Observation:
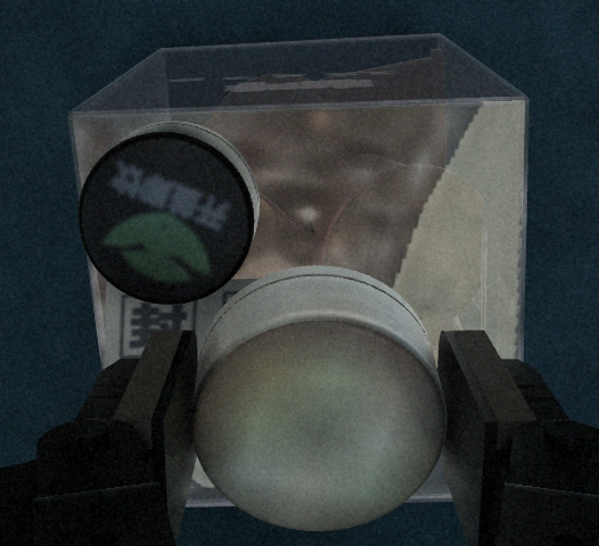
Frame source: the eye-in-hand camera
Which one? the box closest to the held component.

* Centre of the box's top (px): (309, 321)
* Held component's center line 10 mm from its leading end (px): (317, 402)
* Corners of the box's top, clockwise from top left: (64, 112), (533, 86), (521, 500), (121, 518)
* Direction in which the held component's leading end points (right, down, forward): [-0.01, -0.42, 0.91]
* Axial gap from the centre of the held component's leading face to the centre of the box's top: 14.7 mm
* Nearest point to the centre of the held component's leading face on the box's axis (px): (310, 353)
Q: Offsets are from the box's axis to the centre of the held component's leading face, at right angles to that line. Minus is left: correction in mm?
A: -0.8 mm
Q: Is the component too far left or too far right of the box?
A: right
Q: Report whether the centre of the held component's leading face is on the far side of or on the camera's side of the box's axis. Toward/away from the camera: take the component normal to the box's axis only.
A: Far side
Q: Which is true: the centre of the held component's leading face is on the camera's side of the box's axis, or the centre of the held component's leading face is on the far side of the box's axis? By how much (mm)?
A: 3.5 mm to the far side
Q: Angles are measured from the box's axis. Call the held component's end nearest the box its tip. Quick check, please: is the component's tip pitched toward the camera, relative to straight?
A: Yes
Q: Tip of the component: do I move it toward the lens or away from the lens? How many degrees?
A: Away from the lens, 5°
